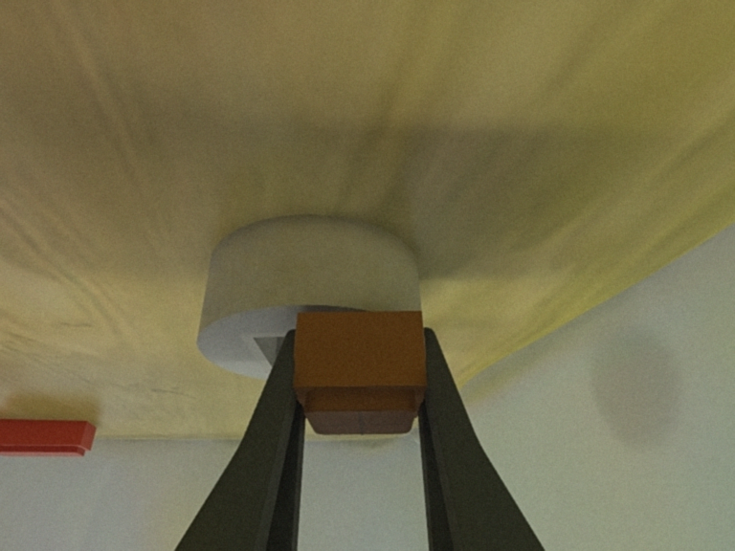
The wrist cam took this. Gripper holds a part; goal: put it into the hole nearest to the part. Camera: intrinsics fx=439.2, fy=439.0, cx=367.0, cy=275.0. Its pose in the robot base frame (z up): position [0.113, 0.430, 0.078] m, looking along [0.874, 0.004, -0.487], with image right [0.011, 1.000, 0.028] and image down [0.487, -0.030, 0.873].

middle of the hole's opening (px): (313, 353)
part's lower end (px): (361, 336)
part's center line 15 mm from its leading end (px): (361, 388)
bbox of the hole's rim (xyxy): [252, 334, 364, 370]
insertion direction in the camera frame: [-0.03, -0.87, 0.49]
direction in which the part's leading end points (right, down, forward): [-0.01, -0.86, 0.52]
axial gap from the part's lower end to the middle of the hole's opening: 3 mm
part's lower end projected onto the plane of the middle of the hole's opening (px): (361, 327)
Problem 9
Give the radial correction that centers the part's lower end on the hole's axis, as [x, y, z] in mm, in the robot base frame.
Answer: [21.6, -16.1, 0.0]
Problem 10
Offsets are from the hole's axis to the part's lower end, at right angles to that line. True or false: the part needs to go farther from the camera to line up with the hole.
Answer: True
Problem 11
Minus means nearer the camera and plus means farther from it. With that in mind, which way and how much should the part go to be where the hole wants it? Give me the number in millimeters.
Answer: +23 mm
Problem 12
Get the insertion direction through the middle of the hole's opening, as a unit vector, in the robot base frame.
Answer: [0.00, 0.00, -1.00]
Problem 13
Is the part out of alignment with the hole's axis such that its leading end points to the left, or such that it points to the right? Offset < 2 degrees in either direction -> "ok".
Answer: ok
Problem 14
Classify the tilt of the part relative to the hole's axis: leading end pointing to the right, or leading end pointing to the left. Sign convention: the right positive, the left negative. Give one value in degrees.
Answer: 1
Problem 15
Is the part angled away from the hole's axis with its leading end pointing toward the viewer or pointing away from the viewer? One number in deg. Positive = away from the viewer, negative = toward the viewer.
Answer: 2
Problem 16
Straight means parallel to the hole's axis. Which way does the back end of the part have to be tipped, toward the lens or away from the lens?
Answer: Away from the lens
